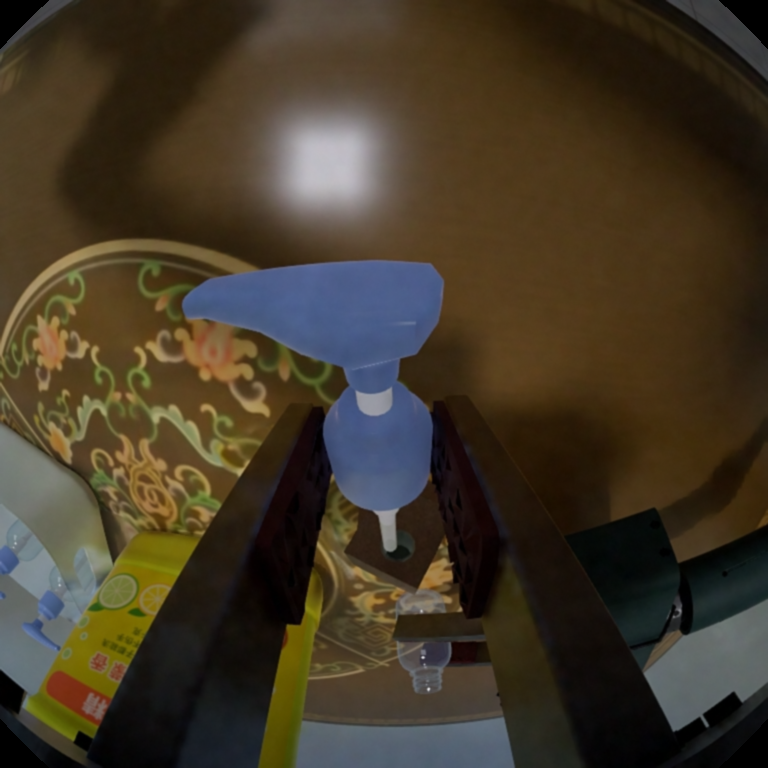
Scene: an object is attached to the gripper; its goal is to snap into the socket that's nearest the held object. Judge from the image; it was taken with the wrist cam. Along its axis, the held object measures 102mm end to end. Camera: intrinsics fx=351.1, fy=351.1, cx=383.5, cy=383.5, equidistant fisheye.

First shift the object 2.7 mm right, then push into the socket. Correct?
Not yet. Swing the object's tail end 5° down in the image, pivoting on its leading end. Then make that move, and slide it straight in.
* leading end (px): [390, 545]
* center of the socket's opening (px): [397, 545]
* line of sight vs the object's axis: 17°
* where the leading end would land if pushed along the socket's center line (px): [390, 545]
